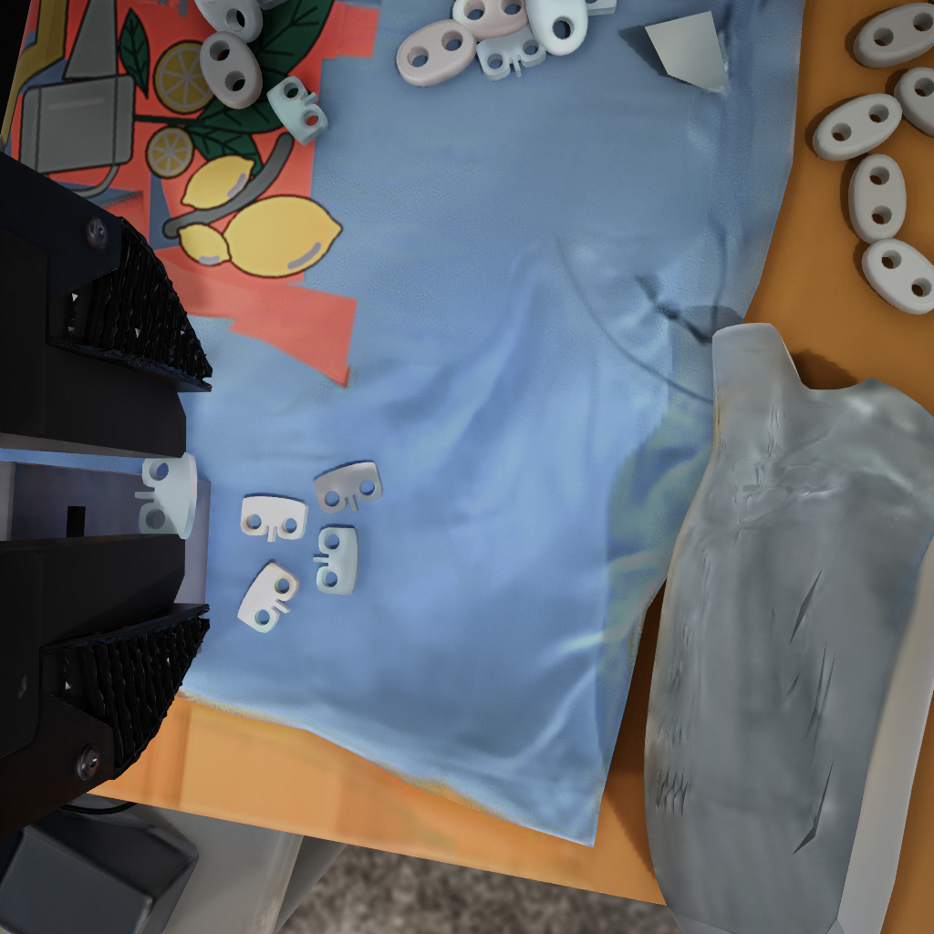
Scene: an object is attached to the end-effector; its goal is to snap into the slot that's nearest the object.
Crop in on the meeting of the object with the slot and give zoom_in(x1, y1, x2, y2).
zoom_in(0, 290, 360, 650)
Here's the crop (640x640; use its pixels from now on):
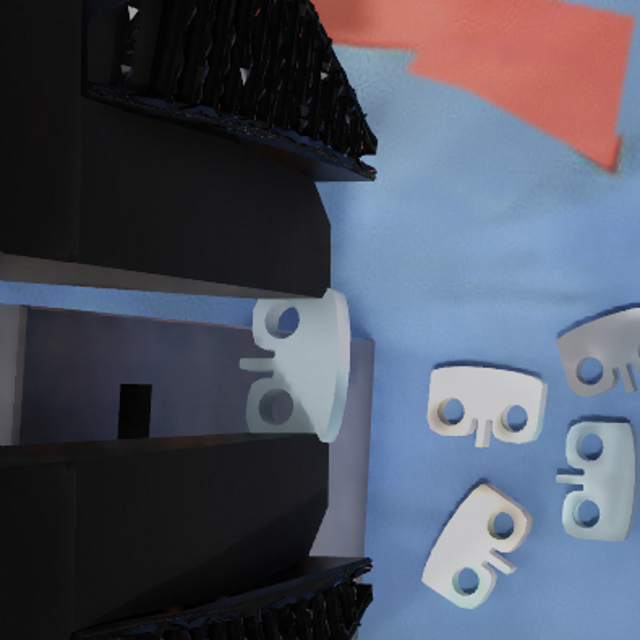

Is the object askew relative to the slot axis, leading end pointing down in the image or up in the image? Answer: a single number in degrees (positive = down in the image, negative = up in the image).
2

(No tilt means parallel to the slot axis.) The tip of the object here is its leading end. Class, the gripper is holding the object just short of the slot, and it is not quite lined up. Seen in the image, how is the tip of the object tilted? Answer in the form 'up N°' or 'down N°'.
down 2°

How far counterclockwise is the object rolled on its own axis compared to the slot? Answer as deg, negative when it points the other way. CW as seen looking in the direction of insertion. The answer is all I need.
-6

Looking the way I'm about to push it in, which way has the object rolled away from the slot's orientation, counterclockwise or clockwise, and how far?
Clockwise, 6°.

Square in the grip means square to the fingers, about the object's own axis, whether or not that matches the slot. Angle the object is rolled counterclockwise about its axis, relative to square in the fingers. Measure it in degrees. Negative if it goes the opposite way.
-7

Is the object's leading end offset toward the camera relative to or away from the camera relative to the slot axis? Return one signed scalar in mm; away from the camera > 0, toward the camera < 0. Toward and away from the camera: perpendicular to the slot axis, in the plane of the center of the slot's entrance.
3.0

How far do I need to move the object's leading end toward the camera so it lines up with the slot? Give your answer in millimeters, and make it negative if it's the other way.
3.0

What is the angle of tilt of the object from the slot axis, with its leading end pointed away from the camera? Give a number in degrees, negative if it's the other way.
1

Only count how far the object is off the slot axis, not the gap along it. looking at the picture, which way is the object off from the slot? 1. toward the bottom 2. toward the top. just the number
2

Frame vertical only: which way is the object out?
Toward the top

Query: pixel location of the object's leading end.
[246, 364]

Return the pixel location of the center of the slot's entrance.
[131, 475]

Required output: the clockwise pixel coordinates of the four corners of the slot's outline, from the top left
[120, 383], [152, 384], [141, 564], [109, 570]

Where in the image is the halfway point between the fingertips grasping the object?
[292, 365]

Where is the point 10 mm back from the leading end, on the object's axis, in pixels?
[325, 365]

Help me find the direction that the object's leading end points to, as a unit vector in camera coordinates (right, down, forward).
[-0.99, 0.00, 0.16]

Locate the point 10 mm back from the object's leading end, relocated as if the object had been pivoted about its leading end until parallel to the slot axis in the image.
[325, 367]

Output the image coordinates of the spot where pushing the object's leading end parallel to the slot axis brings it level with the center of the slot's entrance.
[153, 361]

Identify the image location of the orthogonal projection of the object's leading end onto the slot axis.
[225, 479]
